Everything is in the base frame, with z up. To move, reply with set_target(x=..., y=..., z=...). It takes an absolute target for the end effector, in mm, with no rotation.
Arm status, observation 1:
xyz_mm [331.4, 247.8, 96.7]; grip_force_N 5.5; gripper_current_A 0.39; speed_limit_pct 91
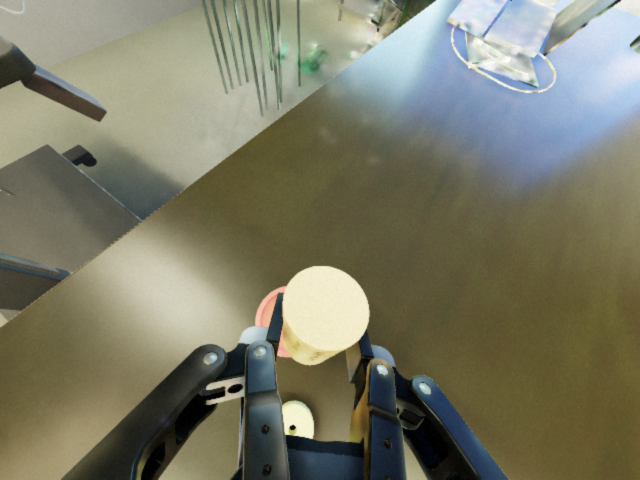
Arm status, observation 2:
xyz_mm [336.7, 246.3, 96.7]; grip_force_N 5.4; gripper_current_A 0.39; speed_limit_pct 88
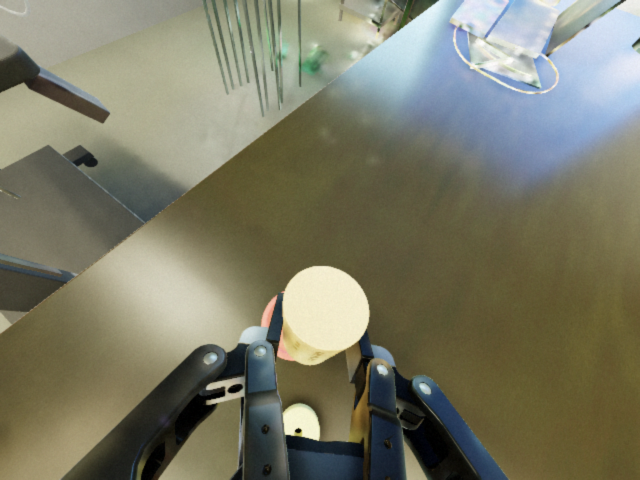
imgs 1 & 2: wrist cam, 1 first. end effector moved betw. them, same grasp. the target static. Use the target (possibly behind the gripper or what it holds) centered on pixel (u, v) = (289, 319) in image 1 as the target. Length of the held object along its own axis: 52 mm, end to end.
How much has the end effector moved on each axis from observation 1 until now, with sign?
[5.3, -1.5, 0.0]
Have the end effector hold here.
set_target(x=336.7, y=246.3, z=96.7)
